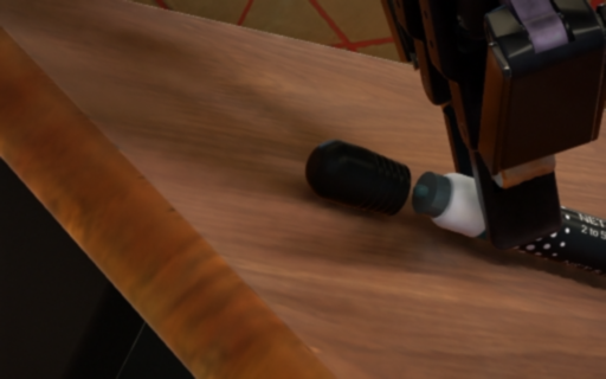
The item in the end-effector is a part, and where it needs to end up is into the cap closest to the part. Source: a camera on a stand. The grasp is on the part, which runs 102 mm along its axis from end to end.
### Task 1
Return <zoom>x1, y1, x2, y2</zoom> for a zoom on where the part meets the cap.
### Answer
<zoom>330, 100, 470, 240</zoom>
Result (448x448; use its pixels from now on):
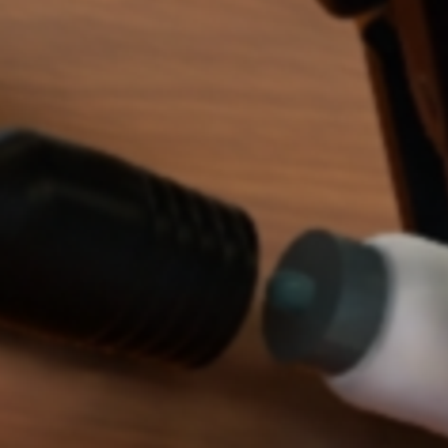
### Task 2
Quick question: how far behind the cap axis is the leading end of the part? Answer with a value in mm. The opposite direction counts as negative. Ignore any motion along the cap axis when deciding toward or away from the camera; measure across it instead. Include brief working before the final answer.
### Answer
Leading end at (268, 285), cap at (210, 288)
Gap along the axis ≈ 5.4 mm
Pushed straight in, it lands at (218, 269)
Its miss has a component of 2.0 px toward the viewer
Scale that way ≈ 5.7 px/mm
Offset = 2.0 / 5.7 = 0.4 mm
Answer: -0.4
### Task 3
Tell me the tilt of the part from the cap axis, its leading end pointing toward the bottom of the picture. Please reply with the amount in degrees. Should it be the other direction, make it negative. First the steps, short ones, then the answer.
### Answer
Leading end at (268, 285)
10 mm back along its center line: (358, 313)
If it were straight, that would be at (358, 314)
The difference has a component of 1.2 px toward the top of the picture
At about 10.98 px/mm, that's 1.2 / 10.98 = 0.1 mm
Its back end leans asin(0.1 / 10) = 1° that way, so its leading end points toward the bottom of the picture
Answer: 1
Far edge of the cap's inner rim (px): (172, 276)
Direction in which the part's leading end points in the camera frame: [-0.84, -0.25, -0.48]
